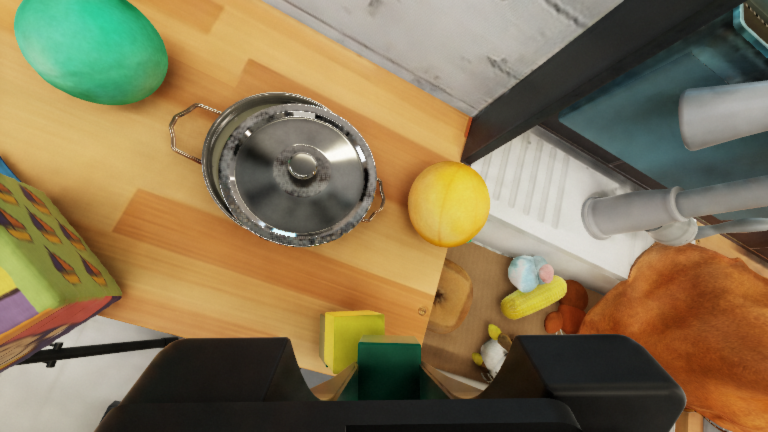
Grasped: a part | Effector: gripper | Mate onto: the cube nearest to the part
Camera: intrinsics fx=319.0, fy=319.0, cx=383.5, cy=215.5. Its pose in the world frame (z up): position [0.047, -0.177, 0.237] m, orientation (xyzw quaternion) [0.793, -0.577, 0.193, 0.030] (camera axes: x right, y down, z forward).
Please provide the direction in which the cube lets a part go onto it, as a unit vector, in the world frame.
[0.00, 0.00, -1.00]
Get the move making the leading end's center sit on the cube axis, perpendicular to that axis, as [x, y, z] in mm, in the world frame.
[5.7, 15.4, 0.0]
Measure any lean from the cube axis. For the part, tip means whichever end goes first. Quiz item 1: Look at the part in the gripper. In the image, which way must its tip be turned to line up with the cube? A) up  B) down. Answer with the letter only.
A
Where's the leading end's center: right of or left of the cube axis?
Right
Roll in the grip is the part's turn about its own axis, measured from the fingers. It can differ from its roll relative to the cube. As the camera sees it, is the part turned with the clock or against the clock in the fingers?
with
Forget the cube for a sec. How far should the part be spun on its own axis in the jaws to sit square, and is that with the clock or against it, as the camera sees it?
2 degrees against the clock
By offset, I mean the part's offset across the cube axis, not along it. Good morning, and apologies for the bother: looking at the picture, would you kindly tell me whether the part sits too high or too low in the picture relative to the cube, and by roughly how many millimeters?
Too low, by 10 mm
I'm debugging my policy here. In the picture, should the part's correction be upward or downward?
Upward
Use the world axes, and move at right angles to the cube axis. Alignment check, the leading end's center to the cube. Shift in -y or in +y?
+y
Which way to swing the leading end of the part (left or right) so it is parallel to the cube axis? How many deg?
Left, 20 degrees
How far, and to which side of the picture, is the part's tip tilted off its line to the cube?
20° to the right
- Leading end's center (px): (388, 363)
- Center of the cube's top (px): (360, 343)
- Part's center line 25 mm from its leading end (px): (388, 375)
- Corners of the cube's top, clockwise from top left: (334, 316), (385, 313), (385, 369), (332, 375)
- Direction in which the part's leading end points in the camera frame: [0.00, 0.24, 0.97]
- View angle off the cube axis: 19 degrees
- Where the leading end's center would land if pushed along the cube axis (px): (382, 359)
